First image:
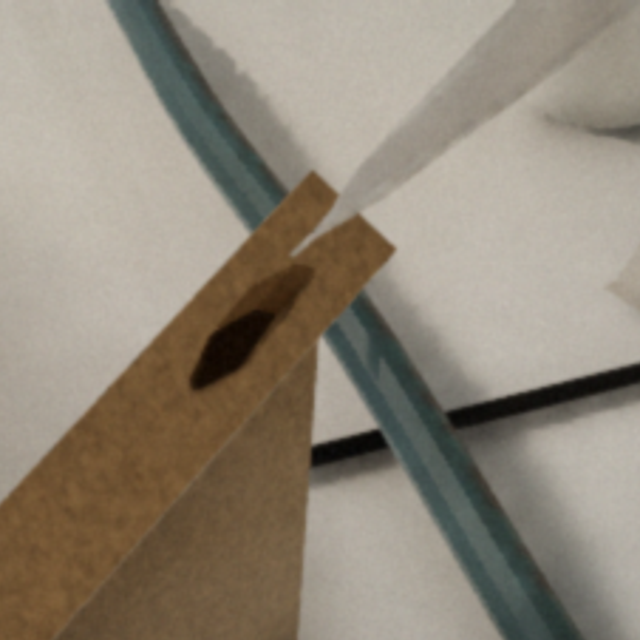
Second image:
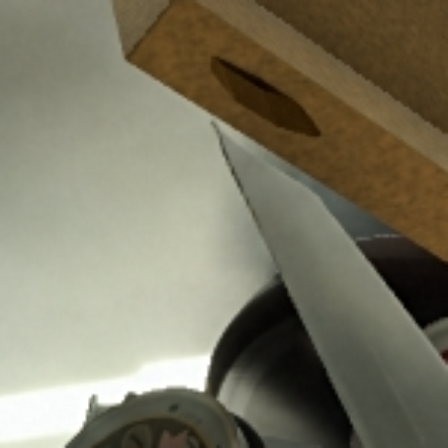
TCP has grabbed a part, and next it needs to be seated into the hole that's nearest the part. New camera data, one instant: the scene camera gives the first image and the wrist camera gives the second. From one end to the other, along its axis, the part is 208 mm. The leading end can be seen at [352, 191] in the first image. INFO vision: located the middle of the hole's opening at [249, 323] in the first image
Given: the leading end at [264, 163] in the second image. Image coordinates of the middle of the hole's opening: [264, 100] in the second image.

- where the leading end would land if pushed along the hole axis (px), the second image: [236, 90]
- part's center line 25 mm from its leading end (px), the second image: [309, 243]
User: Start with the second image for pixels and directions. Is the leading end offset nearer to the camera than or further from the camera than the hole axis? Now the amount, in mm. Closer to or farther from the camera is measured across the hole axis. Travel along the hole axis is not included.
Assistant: nearer, 2.5 mm
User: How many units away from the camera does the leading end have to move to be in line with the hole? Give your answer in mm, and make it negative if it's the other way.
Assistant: 2.5
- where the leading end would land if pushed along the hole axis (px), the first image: [267, 290]
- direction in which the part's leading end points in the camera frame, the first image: [-0.36, 0.14, 0.92]
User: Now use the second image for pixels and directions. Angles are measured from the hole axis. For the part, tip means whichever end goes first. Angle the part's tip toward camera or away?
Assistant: toward
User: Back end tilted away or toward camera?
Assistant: toward
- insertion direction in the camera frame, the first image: [-0.31, 0.19, 0.93]
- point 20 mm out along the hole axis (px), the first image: [314, 249]
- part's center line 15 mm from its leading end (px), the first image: [431, 121]
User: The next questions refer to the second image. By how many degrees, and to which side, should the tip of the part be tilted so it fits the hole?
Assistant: 3° to the right
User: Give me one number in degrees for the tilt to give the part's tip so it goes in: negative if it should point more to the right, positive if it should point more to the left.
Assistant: -3°
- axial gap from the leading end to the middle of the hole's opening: 24.6 mm
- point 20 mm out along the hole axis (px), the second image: [288, 159]
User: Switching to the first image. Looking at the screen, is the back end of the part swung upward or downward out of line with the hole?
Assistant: downward
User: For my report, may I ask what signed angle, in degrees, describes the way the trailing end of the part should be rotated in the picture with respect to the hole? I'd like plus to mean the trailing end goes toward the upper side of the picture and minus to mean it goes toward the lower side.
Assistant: +3°
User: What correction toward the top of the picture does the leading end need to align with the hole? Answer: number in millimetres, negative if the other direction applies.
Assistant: -3.4
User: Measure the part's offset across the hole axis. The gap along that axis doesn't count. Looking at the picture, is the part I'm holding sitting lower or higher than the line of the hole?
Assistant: higher
